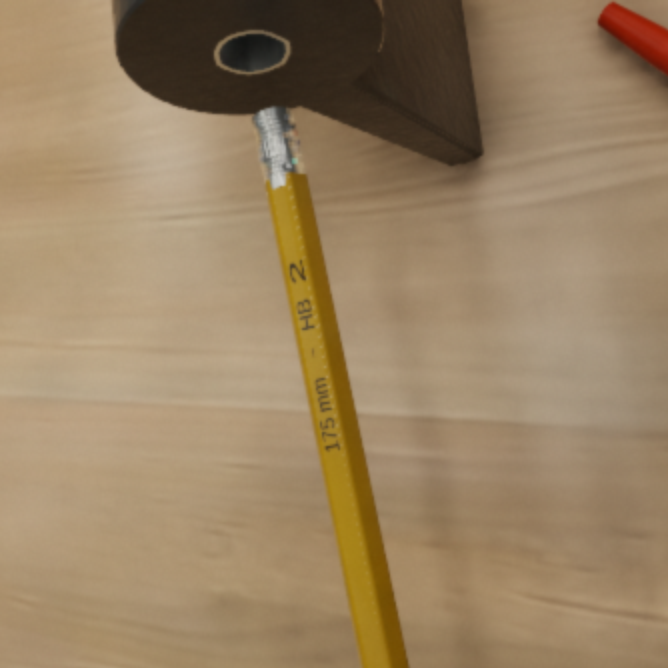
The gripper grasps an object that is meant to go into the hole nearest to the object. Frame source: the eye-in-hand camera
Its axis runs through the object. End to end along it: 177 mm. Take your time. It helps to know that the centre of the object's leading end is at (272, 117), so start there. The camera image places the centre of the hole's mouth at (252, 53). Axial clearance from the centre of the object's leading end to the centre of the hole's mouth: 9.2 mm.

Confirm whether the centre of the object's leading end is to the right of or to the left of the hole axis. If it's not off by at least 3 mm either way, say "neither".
neither

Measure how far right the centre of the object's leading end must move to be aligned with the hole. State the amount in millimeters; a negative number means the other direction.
-2

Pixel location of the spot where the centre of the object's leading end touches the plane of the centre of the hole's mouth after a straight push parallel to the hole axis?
(266, 68)

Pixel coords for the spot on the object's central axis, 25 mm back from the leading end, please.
(299, 251)

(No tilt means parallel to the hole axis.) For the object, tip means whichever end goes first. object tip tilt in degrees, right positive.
-5

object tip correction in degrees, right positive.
5

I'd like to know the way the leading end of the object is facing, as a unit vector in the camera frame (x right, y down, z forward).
[-0.20, -0.97, 0.13]

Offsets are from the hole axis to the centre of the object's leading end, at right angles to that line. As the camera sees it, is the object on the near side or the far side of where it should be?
the far side

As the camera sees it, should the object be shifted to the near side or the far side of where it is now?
the near side
